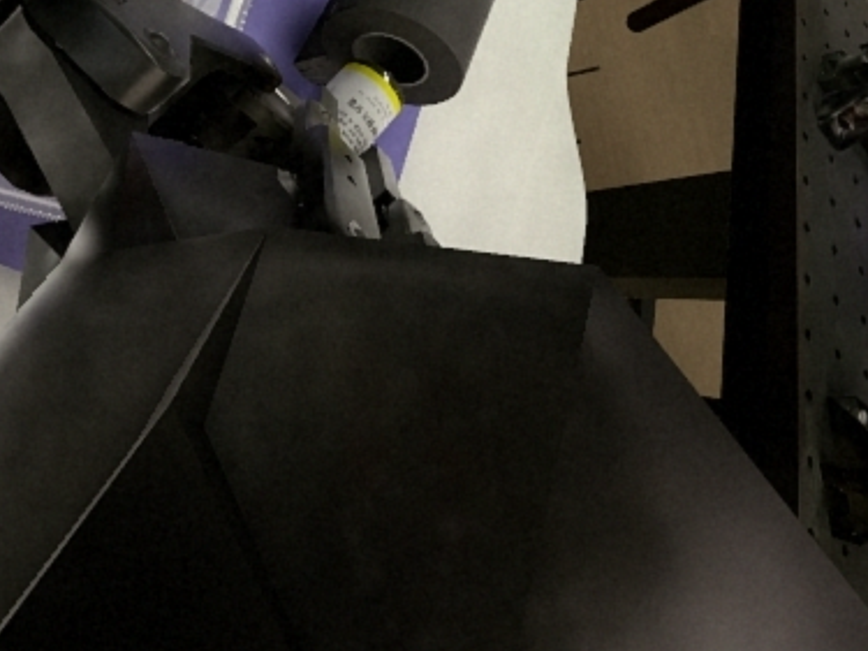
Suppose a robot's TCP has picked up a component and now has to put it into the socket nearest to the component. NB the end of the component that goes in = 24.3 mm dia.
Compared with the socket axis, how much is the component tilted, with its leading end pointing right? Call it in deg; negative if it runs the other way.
14.6
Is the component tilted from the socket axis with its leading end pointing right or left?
right
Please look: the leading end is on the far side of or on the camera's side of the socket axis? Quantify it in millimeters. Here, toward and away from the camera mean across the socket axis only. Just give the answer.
4 mm to the far side
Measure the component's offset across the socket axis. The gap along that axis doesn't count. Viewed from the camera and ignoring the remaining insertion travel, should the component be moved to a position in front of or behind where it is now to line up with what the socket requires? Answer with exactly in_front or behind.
in_front
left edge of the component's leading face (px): (350, 62)
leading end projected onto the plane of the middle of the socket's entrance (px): (385, 65)
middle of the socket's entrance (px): (389, 60)
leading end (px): (377, 83)
